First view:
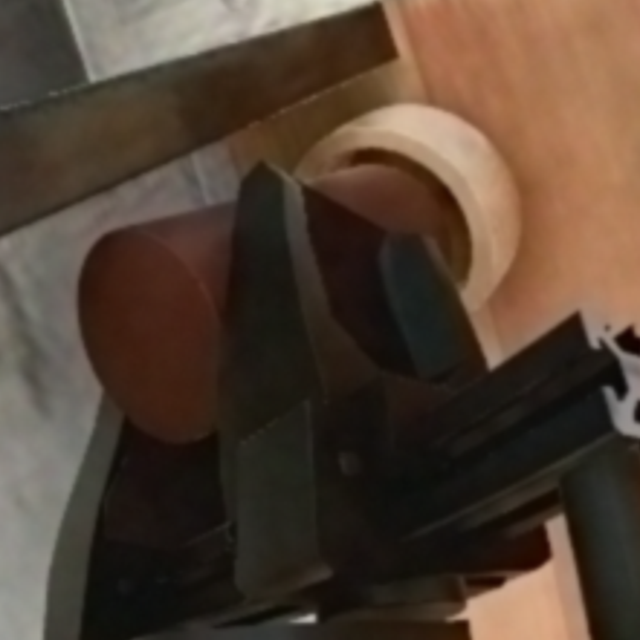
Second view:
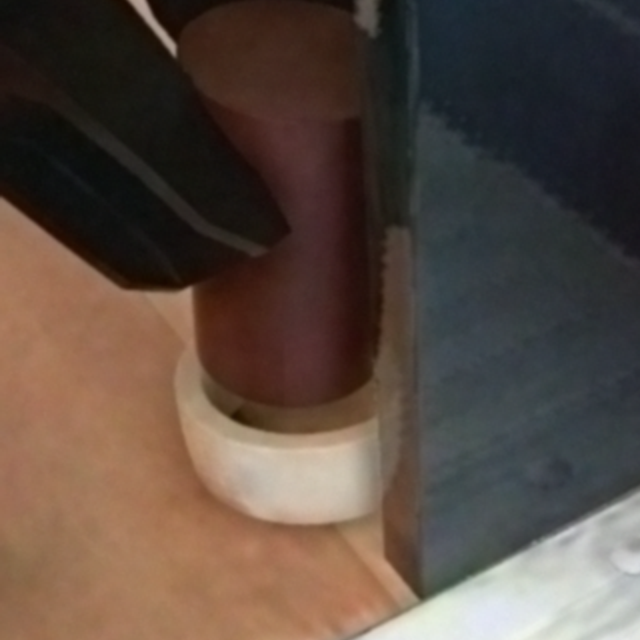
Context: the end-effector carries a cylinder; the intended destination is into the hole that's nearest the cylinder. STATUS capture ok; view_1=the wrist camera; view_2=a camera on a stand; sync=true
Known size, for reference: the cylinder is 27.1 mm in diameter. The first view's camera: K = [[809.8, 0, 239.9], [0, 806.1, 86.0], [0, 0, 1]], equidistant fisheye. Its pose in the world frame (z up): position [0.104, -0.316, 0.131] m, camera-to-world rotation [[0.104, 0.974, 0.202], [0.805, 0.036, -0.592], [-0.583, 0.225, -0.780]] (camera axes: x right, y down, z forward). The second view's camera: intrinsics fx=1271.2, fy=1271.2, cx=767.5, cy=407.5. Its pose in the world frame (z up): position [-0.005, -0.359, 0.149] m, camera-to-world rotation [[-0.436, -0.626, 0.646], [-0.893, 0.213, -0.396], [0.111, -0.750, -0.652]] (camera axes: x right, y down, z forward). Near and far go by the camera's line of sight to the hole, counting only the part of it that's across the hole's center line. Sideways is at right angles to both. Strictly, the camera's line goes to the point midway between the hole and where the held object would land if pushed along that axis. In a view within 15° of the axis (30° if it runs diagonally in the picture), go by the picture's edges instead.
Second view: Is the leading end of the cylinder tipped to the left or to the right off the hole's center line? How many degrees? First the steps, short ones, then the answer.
Leading end at [292, 343]
50 mm back along its center line: [295, 61]
If it were straight, that would be at [239, 34]
The difference has a component of 50.3 px to the right
At about 8.45 px/mm, that's 50.3 / 8.45 = 6.0 mm
Its back end leans asin(6.0 / 50) = 7° that way, so its leading end points to the left
=> Left, 7 deg

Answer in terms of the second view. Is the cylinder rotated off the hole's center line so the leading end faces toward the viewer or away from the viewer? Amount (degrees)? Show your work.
If it were straight, the cylinder would be seen about 52° from end-on
It's seen about 45° from end-on
Its back end leans 52 - 45 = 7° toward the viewer, so its leading end points away from the viewer
=> Away, 7 deg

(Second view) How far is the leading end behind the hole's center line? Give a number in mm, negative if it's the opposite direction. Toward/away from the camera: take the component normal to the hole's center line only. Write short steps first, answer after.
The second view: leading end at [292, 343], hole at [313, 362]
The first view: leading end at [380, 245], hole at [382, 240]
Let g be the gap along the axis, d the offset away from the second view's camera, and s the offset to the right in the second view
s ≈ -2.6 mm
In the second view it looks 3.3 mm out along the axis: 0.78 g + 0.63 d = 3.3
In the first view it looks 0.5 mm across the axis (down is positive): 0.66 d - 0.75 s = 0.5
Solving: g = 6.0 mm, d = -2.2 mm
=> -2.2
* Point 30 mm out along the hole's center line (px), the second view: [287, 198]
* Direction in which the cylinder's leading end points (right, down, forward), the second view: [-0.27, 0.67, 0.69]
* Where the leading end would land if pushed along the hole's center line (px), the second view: [297, 373]
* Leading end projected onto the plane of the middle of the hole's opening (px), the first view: [396, 232]
